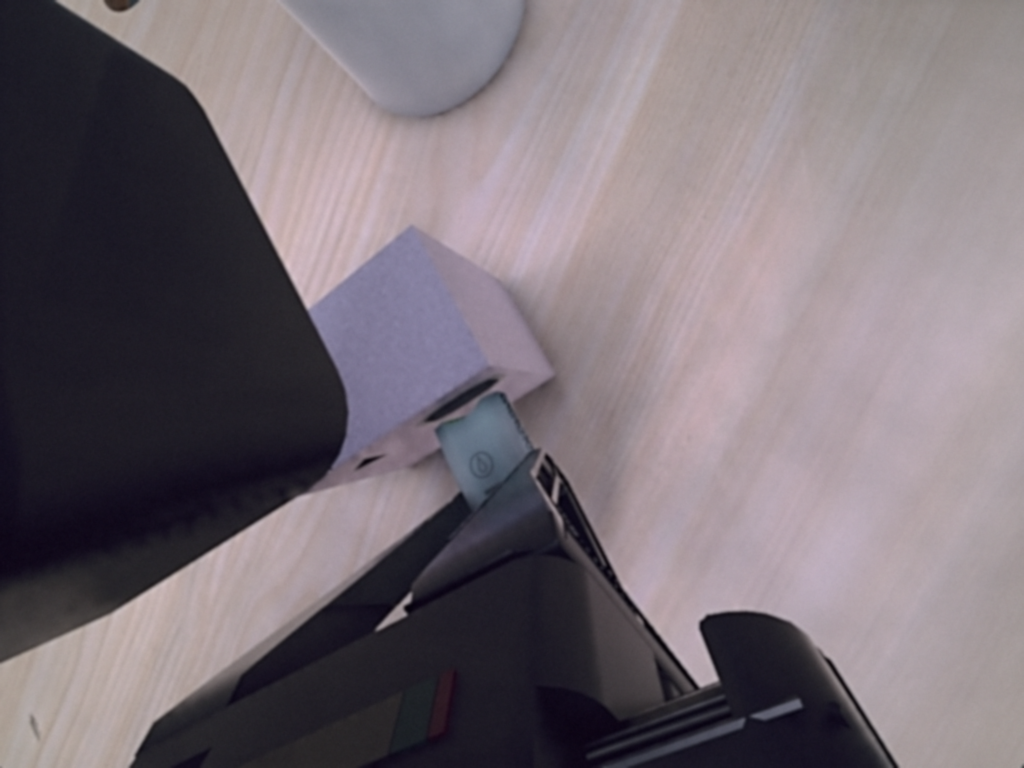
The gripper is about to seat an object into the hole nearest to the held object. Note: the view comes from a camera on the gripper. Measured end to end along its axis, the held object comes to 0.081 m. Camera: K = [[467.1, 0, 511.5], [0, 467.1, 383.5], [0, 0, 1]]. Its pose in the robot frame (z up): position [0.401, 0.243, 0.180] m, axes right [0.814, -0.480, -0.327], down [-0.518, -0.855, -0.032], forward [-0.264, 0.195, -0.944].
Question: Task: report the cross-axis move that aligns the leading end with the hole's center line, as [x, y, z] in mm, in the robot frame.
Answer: [-0.1, 0.0, 1.8]
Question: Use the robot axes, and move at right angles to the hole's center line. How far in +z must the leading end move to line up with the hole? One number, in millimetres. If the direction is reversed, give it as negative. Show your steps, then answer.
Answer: Move right ≈ -0.8 mm, along [0.93, 0.00, -0.38]
Move away from the camera ≈ -1.6 mm, along [-0.38, 0.00, -0.93]
z: -0.8 × -0.38 + -1.6 × -0.93 = 1.8 mm
So: 1.8
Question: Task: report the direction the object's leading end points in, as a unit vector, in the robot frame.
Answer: [0.01, 1.00, -0.09]
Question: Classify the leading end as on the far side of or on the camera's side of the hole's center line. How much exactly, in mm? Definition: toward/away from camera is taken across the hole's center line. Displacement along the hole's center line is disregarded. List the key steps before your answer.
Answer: Leading end at (469, 411), hole at (461, 401)
Gap along the axis ≈ 3.8 mm
Pushed straight in, it lands at (464, 400)
Its miss has a component of 1.1 px away from the camera
Scale that way ≈ 0.7 px/mm
Offset = 1.1 / 0.7 = 1.6 mm
So: Far side, 1.6 mm
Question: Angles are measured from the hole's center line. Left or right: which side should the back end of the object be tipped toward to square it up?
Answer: Right
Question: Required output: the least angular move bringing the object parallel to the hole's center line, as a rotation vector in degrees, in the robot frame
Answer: [5, 0, 0]
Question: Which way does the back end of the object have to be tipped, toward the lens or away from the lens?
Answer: Away from the lens
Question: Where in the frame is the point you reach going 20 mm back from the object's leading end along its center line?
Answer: (498, 471)
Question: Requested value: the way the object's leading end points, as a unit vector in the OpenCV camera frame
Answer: [-0.44, -0.85, 0.28]
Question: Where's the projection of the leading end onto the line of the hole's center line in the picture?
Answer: (467, 412)
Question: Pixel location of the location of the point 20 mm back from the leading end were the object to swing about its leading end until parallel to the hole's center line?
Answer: (501, 470)
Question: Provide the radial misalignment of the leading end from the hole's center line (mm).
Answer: 1.8 mm
